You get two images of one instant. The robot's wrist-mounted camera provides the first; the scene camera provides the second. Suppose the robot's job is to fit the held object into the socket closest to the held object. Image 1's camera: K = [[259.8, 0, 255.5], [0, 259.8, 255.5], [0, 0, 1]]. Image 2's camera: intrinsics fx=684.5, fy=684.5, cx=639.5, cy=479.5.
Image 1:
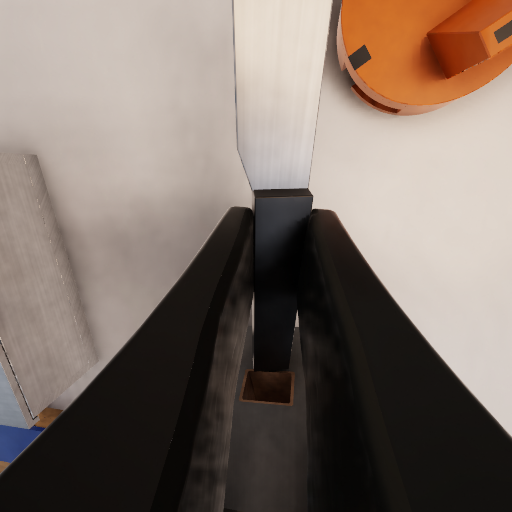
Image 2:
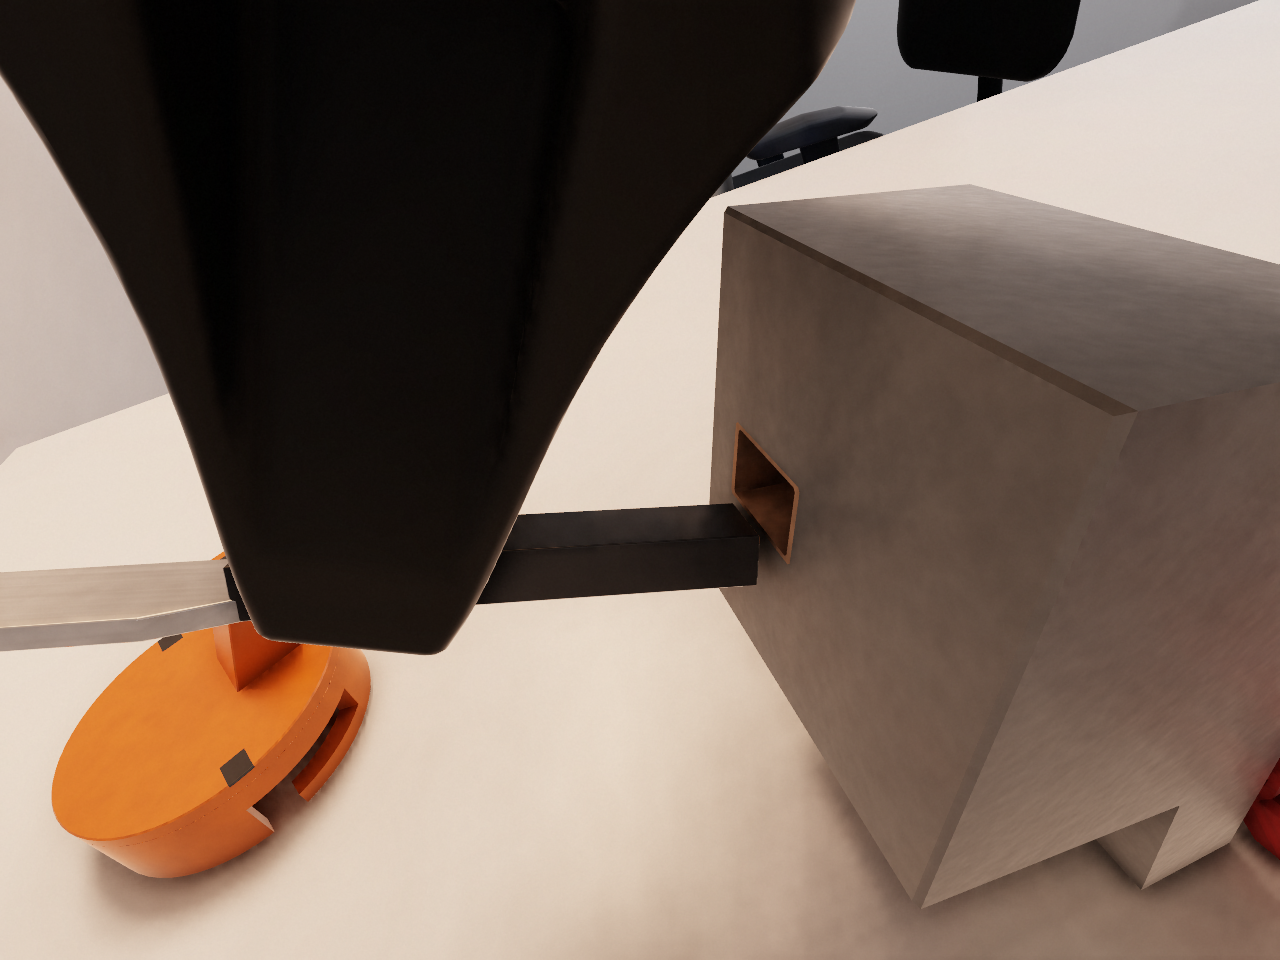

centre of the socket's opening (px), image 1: (267,385)
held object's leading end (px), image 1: (270,361)
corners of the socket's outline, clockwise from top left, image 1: (248,370), (291,373), (289,403), (241,399)
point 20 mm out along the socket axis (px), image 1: (258,344)
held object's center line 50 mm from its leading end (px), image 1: (278,238)
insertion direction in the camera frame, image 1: [0.15, 0.85, 0.51]
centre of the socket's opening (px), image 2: (761,490)
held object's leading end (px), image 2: (745,542)
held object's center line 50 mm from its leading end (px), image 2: (352,566)
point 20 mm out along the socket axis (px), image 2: (610,521)
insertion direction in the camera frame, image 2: [0.95, -0.18, 0.25]
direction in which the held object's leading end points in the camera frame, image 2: [0.99, -0.05, 0.14]
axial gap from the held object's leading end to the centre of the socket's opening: 1.7 mm
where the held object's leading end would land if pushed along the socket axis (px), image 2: (756,539)
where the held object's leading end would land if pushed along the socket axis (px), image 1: (270,364)

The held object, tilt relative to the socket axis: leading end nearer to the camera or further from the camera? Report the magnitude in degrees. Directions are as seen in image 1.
further, 6.0°

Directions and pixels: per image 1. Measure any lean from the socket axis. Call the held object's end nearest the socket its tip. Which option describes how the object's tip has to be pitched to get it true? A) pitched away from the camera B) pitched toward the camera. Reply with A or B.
B

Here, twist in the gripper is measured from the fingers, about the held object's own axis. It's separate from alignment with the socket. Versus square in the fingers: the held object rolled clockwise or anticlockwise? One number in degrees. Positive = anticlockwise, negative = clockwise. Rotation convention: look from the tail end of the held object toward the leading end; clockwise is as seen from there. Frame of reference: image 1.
10.0

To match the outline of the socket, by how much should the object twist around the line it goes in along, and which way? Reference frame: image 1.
Clockwise, 15.0°.

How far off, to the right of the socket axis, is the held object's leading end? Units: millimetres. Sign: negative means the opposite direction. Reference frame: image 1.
2.5

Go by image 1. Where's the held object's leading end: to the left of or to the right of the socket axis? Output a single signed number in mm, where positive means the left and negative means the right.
-2.5

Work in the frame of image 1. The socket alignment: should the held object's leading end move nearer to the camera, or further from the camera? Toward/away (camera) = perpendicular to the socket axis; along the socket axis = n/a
nearer

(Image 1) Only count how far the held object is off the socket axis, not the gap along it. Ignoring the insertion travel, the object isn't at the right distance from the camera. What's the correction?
Bring it closer to the camera.

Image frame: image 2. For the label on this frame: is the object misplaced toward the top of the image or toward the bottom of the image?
Bottom
